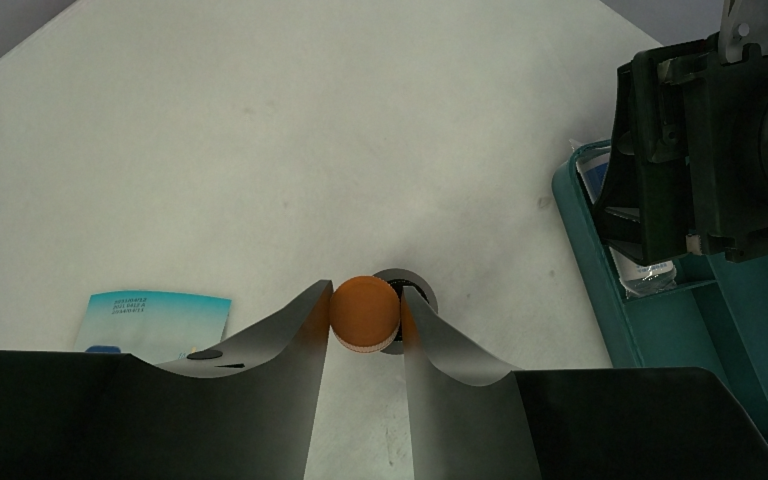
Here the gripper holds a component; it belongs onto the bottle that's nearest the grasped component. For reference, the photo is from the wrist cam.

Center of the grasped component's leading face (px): (365, 318)
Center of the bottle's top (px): (402, 308)
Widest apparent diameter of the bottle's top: 56 px
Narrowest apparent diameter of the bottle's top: 54 px
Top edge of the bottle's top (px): (402, 281)
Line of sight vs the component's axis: 12°
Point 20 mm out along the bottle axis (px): (407, 307)
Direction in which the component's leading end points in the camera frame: [-0.01, 0.41, 0.91]
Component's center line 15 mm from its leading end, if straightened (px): (365, 318)
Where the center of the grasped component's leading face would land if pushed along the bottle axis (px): (365, 318)
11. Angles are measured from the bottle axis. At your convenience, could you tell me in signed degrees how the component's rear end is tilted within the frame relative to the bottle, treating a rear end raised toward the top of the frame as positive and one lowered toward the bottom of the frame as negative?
+12°
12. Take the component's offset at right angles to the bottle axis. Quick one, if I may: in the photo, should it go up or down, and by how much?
Up, 4 mm
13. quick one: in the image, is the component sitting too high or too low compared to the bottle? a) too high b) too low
b
